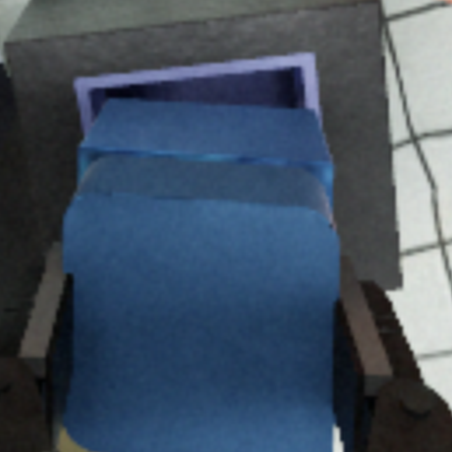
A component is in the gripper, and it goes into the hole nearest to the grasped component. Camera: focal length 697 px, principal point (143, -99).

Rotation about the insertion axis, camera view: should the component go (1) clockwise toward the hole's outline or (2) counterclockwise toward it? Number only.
2

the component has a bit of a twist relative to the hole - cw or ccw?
cw

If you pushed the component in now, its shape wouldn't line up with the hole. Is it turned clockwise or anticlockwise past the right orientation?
It's turned clockwise past it.

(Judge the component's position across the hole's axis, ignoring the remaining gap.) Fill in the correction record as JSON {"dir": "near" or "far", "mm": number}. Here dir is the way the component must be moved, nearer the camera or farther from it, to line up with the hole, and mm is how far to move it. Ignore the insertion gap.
{"dir": "near", "mm": 4}

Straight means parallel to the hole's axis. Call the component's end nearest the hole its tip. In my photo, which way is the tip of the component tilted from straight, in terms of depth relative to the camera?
Away from the camera

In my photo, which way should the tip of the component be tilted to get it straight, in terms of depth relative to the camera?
Toward the camera

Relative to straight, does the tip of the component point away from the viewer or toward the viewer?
away

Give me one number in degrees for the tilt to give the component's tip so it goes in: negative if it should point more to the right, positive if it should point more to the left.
+4.2°

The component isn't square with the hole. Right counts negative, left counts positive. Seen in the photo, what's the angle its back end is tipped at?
4.2°
